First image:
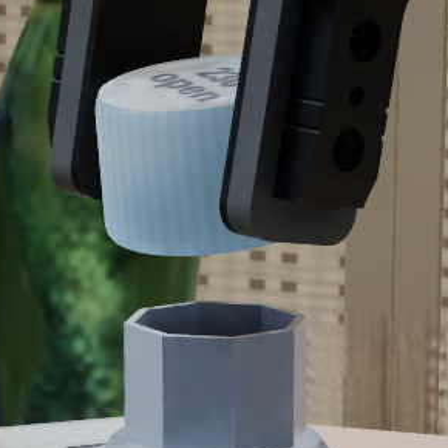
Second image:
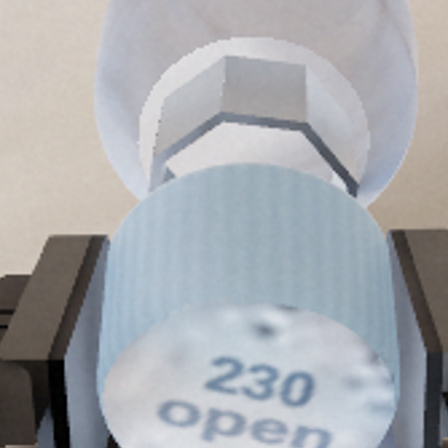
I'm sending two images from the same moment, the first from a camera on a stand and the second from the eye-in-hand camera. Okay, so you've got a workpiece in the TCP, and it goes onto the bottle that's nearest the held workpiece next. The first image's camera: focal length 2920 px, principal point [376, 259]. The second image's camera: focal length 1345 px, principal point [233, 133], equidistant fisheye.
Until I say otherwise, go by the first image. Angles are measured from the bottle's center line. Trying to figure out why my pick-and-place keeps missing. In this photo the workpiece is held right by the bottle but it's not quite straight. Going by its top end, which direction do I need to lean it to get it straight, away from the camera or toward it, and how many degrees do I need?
Away from the camera, 7°
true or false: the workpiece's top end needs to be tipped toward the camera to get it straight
false
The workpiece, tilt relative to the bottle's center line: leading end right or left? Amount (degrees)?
6° right
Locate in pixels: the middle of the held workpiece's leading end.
[216, 221]
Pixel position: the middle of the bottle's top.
[215, 319]
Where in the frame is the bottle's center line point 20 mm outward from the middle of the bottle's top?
[215, 191]
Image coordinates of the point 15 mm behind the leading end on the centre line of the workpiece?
[206, 128]
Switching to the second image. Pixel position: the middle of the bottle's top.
[250, 208]
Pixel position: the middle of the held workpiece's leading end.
[249, 271]
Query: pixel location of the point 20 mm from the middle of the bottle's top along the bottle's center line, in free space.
[246, 292]
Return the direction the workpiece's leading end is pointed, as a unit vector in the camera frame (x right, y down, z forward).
[0.01, -0.58, 0.81]
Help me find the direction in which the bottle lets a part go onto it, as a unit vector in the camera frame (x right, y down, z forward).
[0.04, -0.44, 0.90]
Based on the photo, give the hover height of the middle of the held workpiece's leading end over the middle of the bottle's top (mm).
15
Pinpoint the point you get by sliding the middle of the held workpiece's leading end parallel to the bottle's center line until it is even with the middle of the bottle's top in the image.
[252, 208]
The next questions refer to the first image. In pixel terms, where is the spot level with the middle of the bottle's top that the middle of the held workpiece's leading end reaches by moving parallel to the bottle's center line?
[216, 319]
